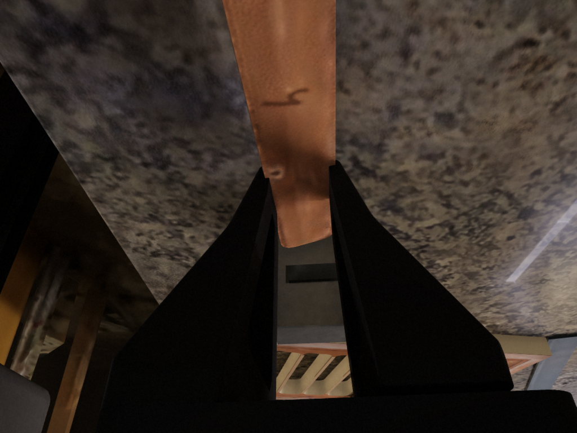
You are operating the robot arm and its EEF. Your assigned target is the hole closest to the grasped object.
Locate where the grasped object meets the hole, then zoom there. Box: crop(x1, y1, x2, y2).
crop(90, 50, 370, 330)
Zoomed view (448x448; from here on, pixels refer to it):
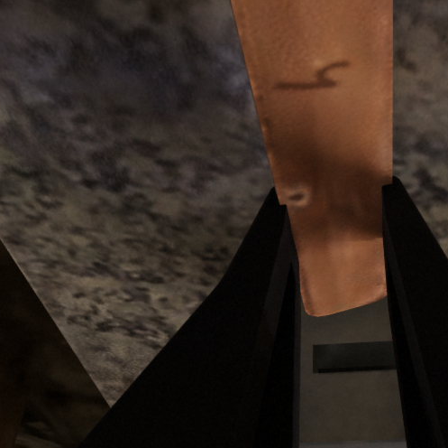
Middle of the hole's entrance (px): (355, 356)
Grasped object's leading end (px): (346, 298)
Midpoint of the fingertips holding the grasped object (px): (337, 201)
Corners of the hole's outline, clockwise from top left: (312, 344), (397, 340), (399, 369), (312, 373)
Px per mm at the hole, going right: 3.7
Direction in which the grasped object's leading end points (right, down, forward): [0.09, 0.50, 0.86]
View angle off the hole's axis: 27.7°
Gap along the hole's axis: 30.7 mm
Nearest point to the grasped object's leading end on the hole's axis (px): (347, 296)
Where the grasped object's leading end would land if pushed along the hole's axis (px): (354, 358)
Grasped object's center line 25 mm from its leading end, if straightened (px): (338, 233)
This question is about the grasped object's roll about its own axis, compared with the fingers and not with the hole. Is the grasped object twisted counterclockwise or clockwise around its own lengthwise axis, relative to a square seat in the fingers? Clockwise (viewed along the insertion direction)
Counterclockwise
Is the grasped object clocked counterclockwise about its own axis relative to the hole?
Yes
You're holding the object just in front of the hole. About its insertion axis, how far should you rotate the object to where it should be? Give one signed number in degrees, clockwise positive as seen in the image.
+13.9°
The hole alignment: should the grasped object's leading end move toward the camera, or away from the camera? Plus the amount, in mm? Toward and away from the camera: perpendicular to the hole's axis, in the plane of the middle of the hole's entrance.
0.4 mm away
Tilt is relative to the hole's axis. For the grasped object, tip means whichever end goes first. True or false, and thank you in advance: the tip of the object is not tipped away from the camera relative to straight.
False
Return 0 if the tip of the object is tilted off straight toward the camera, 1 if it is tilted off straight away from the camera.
1
